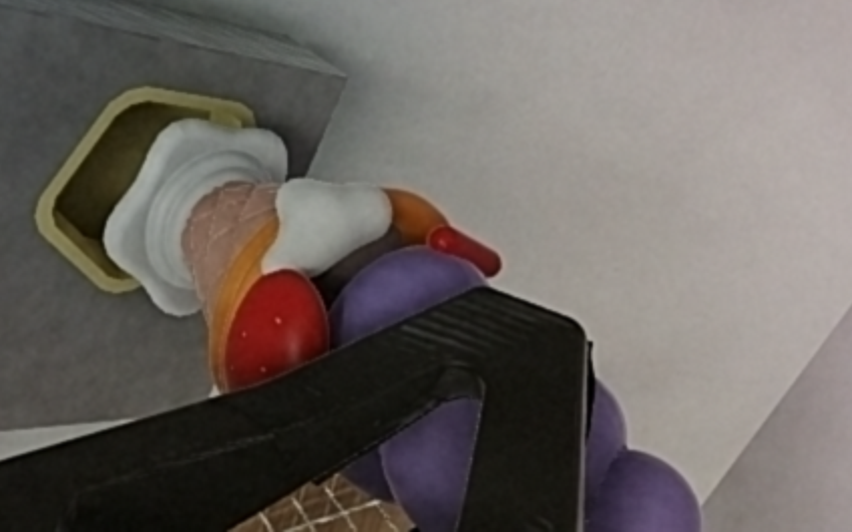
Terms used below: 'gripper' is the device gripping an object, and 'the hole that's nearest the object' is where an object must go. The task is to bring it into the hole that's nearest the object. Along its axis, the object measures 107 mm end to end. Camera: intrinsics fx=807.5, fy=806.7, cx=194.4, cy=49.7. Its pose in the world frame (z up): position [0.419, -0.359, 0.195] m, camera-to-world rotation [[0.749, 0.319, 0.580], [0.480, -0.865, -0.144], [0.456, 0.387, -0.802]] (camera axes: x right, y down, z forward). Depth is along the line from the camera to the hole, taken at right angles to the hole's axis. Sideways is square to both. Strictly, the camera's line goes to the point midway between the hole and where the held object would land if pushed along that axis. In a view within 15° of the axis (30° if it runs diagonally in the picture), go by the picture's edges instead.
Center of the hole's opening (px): [156, 190]
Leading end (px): [200, 210]
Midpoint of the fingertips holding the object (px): [554, 412]
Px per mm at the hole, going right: 4.9
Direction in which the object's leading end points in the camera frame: [-0.51, -0.22, 0.83]
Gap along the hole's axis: 7.5 mm
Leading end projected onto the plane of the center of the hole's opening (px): [184, 191]
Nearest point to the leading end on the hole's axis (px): [172, 210]

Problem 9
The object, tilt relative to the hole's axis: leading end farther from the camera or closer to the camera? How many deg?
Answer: Farther, 6.0°

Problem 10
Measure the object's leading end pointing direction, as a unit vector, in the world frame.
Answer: [0.03, -0.17, -0.98]

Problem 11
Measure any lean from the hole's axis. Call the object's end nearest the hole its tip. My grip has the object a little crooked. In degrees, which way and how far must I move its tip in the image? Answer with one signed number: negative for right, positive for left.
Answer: -8.3°

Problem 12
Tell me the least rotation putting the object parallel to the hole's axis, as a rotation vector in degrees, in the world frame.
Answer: [10, 2, 0]

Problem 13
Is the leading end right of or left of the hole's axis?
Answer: Right

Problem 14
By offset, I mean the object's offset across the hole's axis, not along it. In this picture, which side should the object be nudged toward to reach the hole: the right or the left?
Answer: It should be nudged toward the left.

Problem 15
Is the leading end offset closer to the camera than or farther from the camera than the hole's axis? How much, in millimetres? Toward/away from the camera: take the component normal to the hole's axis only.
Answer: Farther, 5.2 mm

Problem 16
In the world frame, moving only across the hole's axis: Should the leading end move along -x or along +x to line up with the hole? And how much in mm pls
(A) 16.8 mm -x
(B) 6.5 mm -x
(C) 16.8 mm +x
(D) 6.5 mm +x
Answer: B
